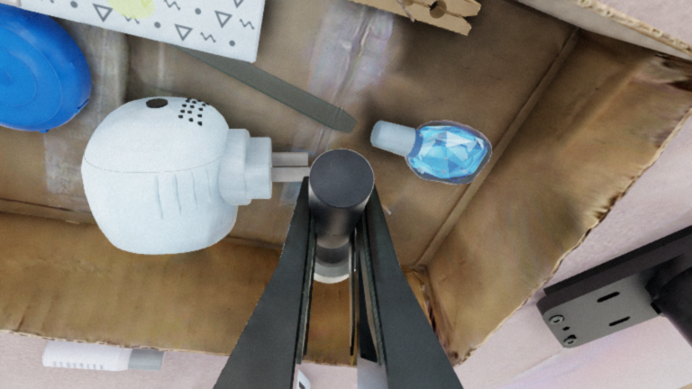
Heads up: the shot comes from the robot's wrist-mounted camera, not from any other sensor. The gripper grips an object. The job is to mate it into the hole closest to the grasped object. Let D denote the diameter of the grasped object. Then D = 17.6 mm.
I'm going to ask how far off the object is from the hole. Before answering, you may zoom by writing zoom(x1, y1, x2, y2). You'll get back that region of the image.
zoom(250, 140, 400, 290)
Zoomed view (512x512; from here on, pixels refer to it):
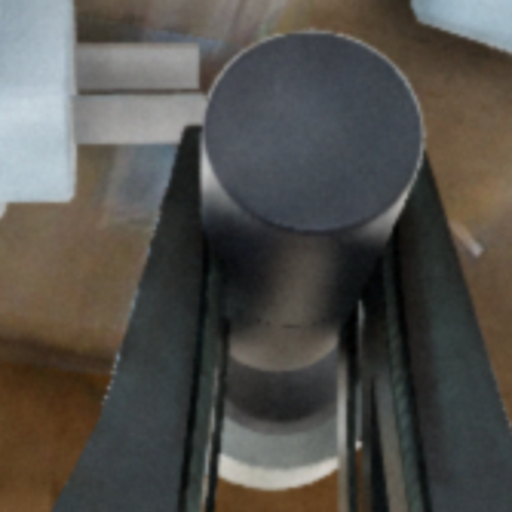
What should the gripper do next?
Move the object 1.4 mm right and 1.8 mm down in the image. Then push it straight in.
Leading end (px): (277, 297)
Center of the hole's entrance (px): (279, 349)
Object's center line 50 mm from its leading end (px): (313, 131)
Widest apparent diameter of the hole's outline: 145 px
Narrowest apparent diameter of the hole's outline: 141 px
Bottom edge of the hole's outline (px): (278, 422)
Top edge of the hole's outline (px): (280, 280)
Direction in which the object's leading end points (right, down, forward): [-0.09, 0.34, 0.94]
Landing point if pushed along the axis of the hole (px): (268, 335)
